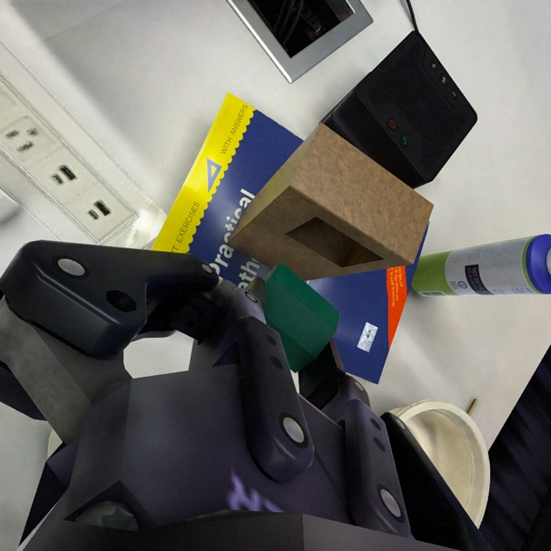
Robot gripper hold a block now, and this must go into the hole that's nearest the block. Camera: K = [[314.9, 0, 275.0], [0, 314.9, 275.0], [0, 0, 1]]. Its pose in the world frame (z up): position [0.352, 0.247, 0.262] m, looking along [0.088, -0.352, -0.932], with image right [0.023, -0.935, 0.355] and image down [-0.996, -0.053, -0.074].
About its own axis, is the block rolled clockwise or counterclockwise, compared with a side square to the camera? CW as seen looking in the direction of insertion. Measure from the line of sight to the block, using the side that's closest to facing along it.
clockwise

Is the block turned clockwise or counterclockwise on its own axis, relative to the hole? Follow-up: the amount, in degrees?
8° counterclockwise

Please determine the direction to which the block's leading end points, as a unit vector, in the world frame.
[0.79, -0.61, 0.09]

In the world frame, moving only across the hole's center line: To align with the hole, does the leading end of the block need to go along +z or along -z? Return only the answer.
+z

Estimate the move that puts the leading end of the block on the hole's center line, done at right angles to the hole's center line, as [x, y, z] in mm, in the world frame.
[-0.9, -2.0, 1.8]

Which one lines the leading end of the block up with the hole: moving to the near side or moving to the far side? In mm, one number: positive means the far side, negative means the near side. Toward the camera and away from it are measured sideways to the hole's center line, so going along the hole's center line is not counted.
-0.8

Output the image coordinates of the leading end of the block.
[306, 288]

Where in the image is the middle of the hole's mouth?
[330, 245]

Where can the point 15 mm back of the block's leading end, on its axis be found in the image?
[289, 310]

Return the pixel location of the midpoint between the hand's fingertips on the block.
[282, 320]

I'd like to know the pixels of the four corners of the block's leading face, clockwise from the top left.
[274, 265], [281, 261], [342, 312], [328, 312]

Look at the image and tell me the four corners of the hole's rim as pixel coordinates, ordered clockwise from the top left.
[284, 233], [316, 216], [384, 259], [341, 267]

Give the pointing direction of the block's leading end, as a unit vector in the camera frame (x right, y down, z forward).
[0.62, -0.76, 0.20]

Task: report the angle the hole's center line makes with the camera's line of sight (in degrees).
68

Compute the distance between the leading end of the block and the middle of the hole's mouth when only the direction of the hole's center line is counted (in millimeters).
26.8

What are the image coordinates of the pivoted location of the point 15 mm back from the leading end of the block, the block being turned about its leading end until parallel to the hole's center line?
[295, 314]

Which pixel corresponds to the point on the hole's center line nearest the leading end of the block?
[311, 290]

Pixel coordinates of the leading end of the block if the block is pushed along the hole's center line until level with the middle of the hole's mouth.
[325, 244]
